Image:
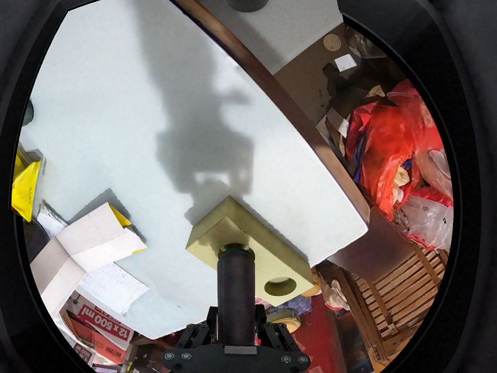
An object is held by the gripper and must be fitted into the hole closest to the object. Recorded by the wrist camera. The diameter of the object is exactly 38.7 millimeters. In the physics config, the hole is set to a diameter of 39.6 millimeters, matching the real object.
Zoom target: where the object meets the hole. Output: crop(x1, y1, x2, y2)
crop(140, 203, 310, 373)
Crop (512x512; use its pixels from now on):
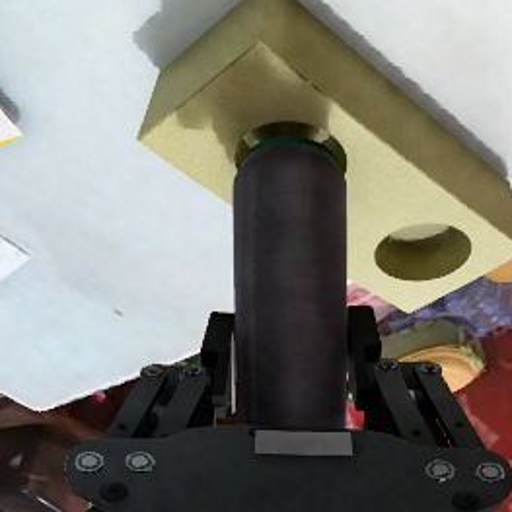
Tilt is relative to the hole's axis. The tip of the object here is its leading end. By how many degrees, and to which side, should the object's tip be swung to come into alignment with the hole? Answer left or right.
3.3 degrees, right
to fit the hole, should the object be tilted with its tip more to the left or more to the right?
right
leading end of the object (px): [289, 170]
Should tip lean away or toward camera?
away
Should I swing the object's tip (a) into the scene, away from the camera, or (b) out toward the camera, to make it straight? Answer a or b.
a
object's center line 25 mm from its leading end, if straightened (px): [285, 224]
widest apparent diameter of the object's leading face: 99 px
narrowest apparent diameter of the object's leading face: 64 px
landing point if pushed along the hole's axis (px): [290, 164]
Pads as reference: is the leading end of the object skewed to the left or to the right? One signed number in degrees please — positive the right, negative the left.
-1.3
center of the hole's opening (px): [290, 162]
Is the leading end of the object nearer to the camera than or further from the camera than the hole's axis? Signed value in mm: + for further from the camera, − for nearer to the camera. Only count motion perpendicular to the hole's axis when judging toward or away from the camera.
0.7
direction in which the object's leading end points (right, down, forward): [-0.04, -0.51, 0.86]
